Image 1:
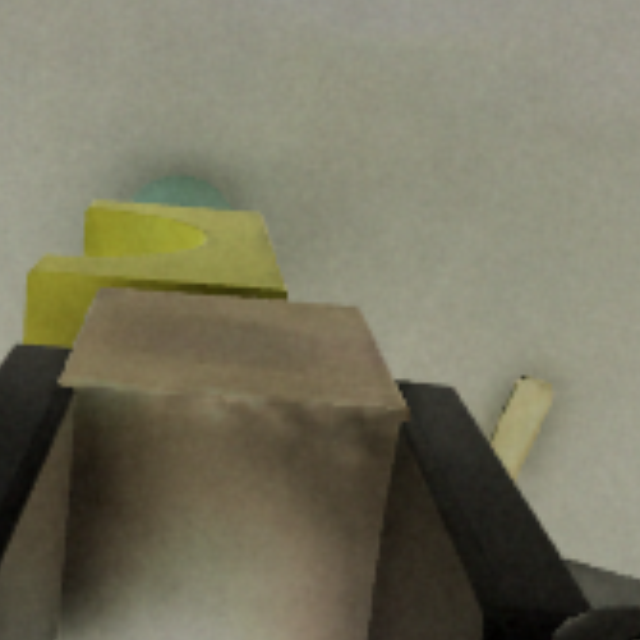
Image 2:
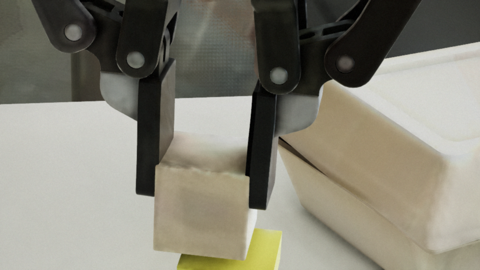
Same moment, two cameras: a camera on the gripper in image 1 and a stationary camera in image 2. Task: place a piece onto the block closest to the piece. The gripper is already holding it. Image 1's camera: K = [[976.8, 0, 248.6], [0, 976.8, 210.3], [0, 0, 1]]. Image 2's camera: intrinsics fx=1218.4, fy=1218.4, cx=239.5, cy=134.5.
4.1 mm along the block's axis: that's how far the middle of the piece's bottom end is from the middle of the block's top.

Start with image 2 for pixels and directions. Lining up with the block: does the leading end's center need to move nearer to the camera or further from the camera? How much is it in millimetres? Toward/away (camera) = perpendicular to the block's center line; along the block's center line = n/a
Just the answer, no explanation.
Nearer, 0.5 mm

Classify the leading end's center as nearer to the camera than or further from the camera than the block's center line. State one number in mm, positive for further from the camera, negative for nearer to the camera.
0.5

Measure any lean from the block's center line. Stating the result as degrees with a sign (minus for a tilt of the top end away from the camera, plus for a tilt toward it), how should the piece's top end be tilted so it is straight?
+3°

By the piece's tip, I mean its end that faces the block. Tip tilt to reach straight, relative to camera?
3° away from the camera.

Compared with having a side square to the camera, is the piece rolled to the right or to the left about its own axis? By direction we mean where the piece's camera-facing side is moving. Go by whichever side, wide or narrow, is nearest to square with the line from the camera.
Left

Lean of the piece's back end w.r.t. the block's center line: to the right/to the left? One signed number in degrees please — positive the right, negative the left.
0

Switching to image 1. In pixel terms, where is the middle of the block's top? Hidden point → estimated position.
(149, 405)

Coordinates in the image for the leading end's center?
(219, 418)

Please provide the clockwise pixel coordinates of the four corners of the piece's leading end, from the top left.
(97, 284), (361, 304), (333, 544), (83, 528)

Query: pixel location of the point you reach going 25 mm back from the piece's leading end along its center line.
(220, 537)

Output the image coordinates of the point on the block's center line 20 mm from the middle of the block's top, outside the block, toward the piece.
(135, 478)

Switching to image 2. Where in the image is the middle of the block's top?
(231, 248)

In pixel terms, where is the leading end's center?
(206, 235)

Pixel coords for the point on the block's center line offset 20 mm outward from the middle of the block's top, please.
(234, 192)

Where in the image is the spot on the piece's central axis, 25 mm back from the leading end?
(209, 162)

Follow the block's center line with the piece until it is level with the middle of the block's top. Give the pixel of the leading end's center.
(205, 246)

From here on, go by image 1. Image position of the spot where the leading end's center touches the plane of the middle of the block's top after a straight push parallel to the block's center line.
(219, 406)

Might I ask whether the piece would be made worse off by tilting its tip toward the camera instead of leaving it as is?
Yes
